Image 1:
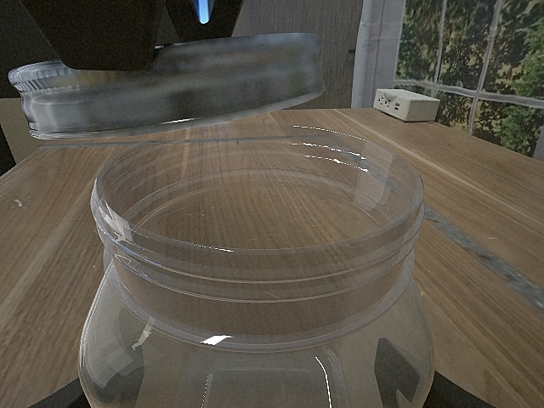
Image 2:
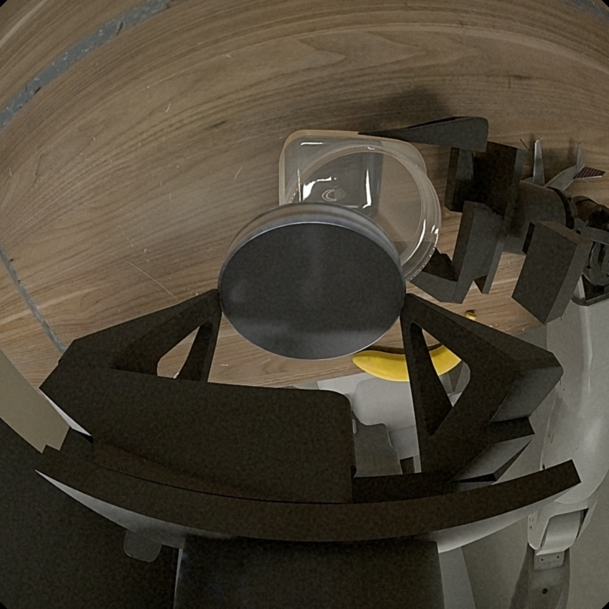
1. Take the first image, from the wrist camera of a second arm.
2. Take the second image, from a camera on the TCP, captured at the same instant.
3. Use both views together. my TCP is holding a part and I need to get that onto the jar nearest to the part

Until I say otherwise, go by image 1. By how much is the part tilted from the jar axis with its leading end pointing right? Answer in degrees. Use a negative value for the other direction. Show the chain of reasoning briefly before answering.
Leading end at (189, 106)
10 mm back along its center line: (182, 72)
If it were straight, that would be at (186, 72)
The difference has a component of 4.2 px left
At about 3.35 px/mm, that's 4.2 / 3.35 = 1.3 mm
Its tail end leans asin(1.3 / 10) = 7° that way, so its leading end points right
Final answer: 7
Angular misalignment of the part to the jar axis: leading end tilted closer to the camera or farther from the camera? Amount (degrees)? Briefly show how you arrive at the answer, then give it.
If it were straight, the part would be seen about 79° from end-on
It's seen about 84° from end-on
Its tail end leans 84 - 79 = 5° farther from the camera, so its leading end points closer to the camera
Final answer: closer, 5 degrees
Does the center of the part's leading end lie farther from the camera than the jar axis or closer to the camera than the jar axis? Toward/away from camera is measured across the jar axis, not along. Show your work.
Image 1: leading end at (189, 106), jar at (261, 160)
Image 2: leading end at (311, 283), jar at (367, 231)
Let g be the gap along the axis, d the offset away from image 1's camera, and s the offset to the right in image 1
s ≈ -19.5 mm
In image 1 it looks 17.0 mm out along the axis: 0.94 g + 0.35 d + 0.04 s = 17.0
In image 2 it looks -35.1 mm across the axis (right is positive): -0.9 d + 0.43 s = -35.1
Solving: g = 7.9 mm, d = 29.7 mm
Final answer: farther
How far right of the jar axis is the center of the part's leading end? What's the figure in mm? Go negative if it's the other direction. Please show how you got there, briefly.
Leading end at (189, 106), jar at (261, 160)
Gap along the axis ≈ 8.0 mm
Pushed straight on, it lands at (192, 130)
Its miss has a component of 66.3 px left
Scale that way ≈ 3.41 px/mm
Offset = 66.3 / 3.41 = 19.4 mm
Final answer: -19.4
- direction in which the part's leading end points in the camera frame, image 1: [0.12, 0.90, 0.42]
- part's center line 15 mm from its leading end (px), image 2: (311, 305)
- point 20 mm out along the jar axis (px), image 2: (377, 249)
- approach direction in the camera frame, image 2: [-0.04, -0.59, 0.81]
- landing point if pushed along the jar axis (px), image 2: (310, 275)
